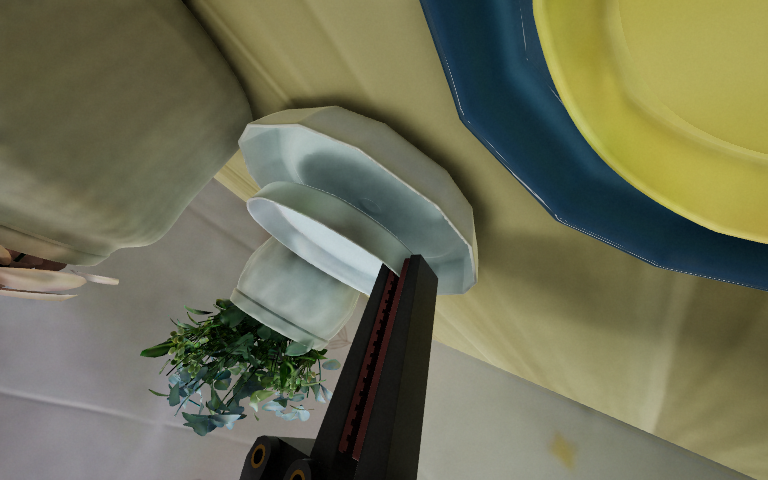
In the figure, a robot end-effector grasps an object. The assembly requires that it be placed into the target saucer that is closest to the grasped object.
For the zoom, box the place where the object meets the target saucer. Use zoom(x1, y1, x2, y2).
zoom(200, 0, 620, 420)
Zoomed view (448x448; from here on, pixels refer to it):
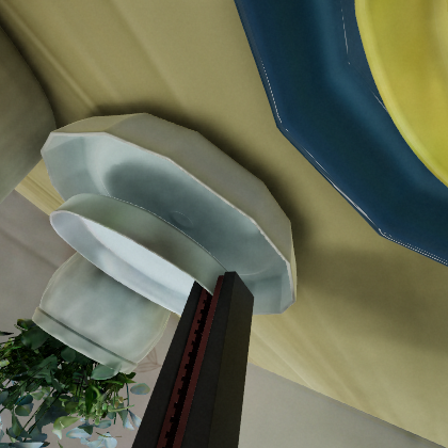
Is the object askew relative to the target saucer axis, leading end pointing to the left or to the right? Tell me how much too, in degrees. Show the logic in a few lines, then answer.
Leading end at [157, 255]
10 mm back along its center line: [148, 269]
If it were straight, that would be at [148, 269]
The difference has a component of 0.3 px to the right
At about 1.83 px/mm, that's 0.3 / 1.83 = 0.2 mm
Its tail end leans asin(0.2 / 10) = 1° that way, so its leading end points to the left
So: 1° left
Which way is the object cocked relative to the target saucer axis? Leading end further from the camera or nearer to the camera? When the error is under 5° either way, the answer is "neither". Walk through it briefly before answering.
If it were straight, the object would be seen about 73° from end-on
It's seen about 73° from end-on
Its tail end leans 73 - 73 = 0°
So: neither
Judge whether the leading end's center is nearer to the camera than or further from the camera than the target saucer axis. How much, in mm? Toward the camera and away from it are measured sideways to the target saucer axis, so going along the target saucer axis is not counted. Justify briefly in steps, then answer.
Leading end at [157, 255], target saucer at [163, 247]
Gap along the axis ≈ 1.6 mm
Pushed straight in, it lands at [159, 252]
Its miss has a component of 6.9 px further from the camera
Scale that way ≈ 0.58 px/mm
Offset = 6.9 / 0.58 = 11.9 mm
So: 11.9 mm further
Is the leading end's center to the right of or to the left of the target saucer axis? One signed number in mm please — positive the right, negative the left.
-0.5
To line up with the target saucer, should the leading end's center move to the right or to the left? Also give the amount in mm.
0.5 mm right
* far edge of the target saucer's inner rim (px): [147, 272]
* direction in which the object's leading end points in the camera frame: [0.46, -0.81, 0.35]
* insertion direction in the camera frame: [0.47, -0.80, 0.36]
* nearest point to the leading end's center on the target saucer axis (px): [162, 250]
